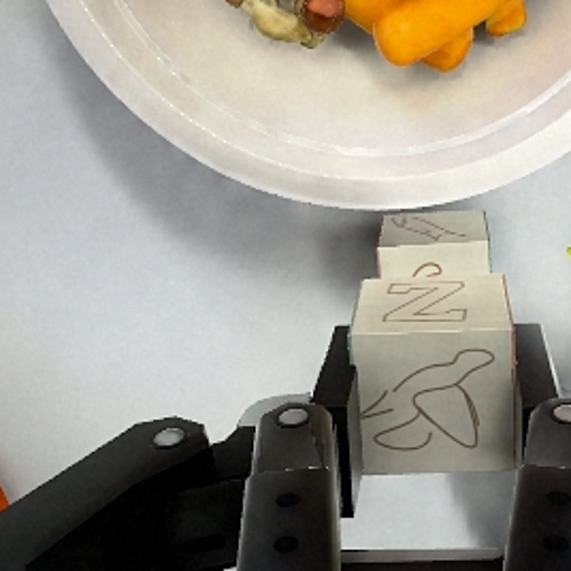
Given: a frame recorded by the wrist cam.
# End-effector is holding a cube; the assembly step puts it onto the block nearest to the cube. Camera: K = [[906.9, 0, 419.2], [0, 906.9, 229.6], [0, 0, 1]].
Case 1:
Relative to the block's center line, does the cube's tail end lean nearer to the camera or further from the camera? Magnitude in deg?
nearer, 0.5 degrees
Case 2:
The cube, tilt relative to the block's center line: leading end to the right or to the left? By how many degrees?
right, 0.1 degrees
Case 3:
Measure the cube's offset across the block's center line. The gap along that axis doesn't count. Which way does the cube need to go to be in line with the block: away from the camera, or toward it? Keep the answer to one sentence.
It needs to go away from the camera.
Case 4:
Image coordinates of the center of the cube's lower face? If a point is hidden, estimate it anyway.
(435, 339)
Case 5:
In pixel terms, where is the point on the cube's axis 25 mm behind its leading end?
(434, 393)
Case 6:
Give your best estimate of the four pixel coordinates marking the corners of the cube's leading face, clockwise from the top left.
(360, 278), (504, 272), (507, 397), (370, 402)
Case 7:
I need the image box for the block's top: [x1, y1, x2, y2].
[375, 239, 495, 348]
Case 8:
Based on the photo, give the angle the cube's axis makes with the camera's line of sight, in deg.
24.3 degrees
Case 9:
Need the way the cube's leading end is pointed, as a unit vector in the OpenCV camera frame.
[0.02, -0.30, 0.95]
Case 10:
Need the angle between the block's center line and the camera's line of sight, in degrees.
22.0 degrees
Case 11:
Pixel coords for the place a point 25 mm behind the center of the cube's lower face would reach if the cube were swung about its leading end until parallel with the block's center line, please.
(434, 394)
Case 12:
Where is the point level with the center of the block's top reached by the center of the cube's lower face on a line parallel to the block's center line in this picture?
(436, 263)
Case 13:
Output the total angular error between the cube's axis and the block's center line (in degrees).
0.5 degrees
